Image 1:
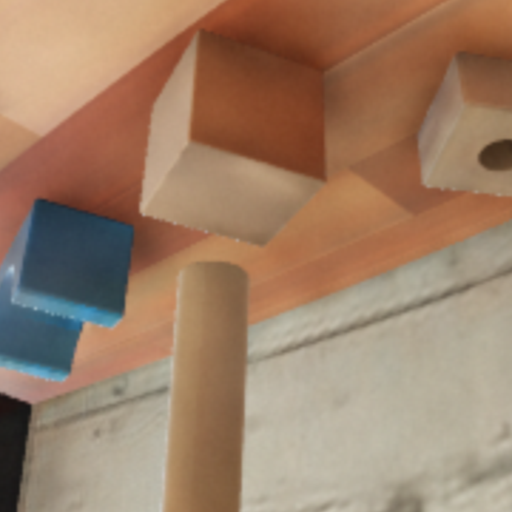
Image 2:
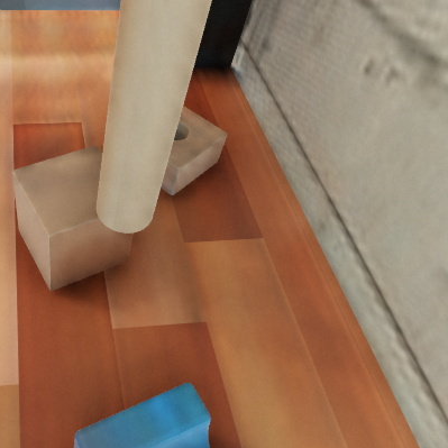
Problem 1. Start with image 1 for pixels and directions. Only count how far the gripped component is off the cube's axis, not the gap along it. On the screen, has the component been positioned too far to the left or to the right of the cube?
It has been positioned too far to the left.
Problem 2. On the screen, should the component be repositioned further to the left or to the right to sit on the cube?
It should be repositioned further to the right.
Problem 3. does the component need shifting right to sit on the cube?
yes
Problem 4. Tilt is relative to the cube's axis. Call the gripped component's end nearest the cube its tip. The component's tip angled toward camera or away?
toward
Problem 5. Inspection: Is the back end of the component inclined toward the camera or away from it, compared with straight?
The back end is inclined 2° away from the camera.
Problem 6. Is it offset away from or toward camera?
Away
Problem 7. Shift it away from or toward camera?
Toward
